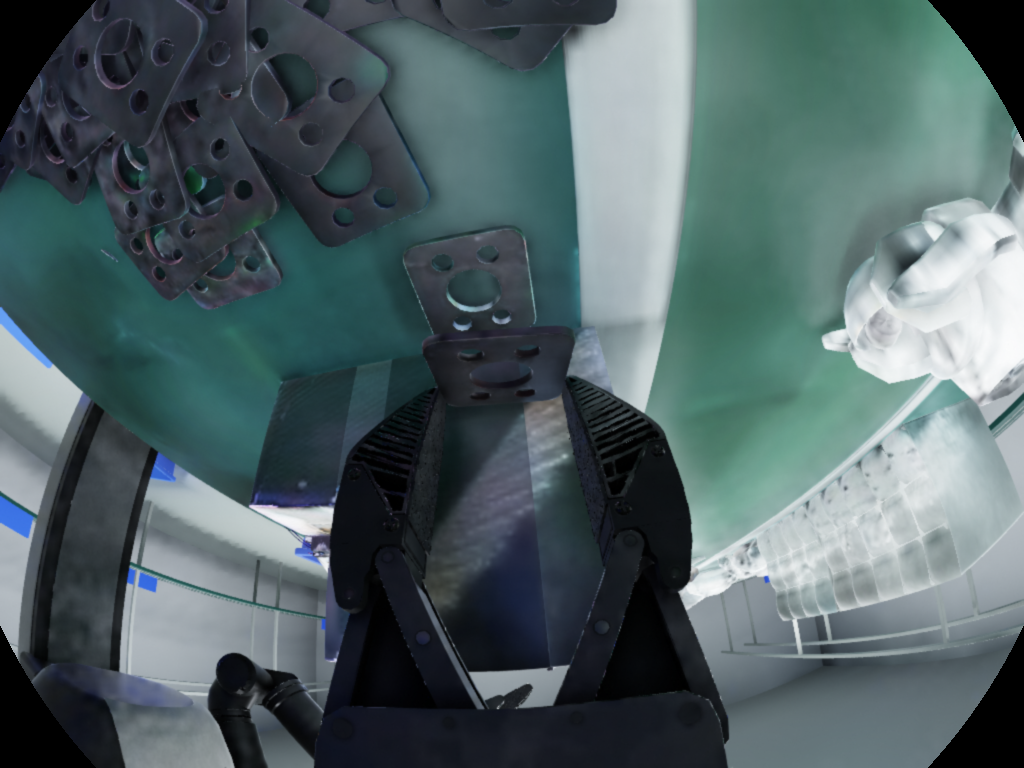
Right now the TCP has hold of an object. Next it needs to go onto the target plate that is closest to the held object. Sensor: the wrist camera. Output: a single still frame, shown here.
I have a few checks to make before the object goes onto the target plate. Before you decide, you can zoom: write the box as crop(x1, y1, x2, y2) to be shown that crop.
crop(310, 120, 660, 470)
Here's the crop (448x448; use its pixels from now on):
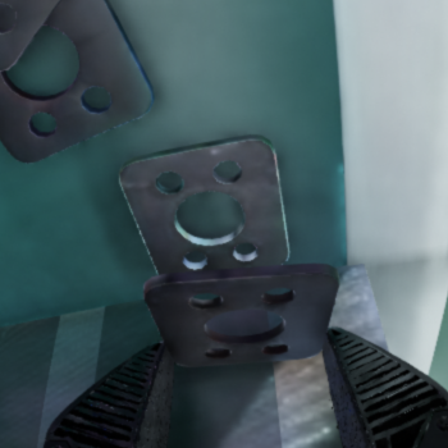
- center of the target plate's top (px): (209, 219)
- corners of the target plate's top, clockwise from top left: (111, 166), (273, 134), (292, 266), (161, 287)
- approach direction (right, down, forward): [-0.07, -0.80, 0.59]
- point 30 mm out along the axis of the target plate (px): (210, 282)
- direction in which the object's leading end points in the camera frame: [-0.07, -0.91, 0.40]
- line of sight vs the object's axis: 64 degrees
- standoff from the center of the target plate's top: 4.1 cm
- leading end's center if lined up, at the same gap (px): (211, 310)
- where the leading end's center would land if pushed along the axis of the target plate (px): (237, 229)
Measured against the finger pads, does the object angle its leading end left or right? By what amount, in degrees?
Unclear from this view: somewhere between 21 degrees left and 9 degrees right. I'd look again from closer, or from another side.
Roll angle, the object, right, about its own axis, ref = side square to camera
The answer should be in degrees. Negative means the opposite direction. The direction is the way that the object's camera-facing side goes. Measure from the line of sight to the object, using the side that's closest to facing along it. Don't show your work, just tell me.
0
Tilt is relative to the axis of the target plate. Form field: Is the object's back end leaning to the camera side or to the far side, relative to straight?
The back end leans 13° to the far side.
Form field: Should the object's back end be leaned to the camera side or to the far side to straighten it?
The back end should be leaned 13° to the camera side.
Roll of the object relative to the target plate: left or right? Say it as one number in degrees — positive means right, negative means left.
7
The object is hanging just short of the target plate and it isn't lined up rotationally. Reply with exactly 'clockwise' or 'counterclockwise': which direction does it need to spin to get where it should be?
counterclockwise
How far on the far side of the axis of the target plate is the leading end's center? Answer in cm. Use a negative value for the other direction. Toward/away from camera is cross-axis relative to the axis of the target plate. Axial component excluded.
0.5
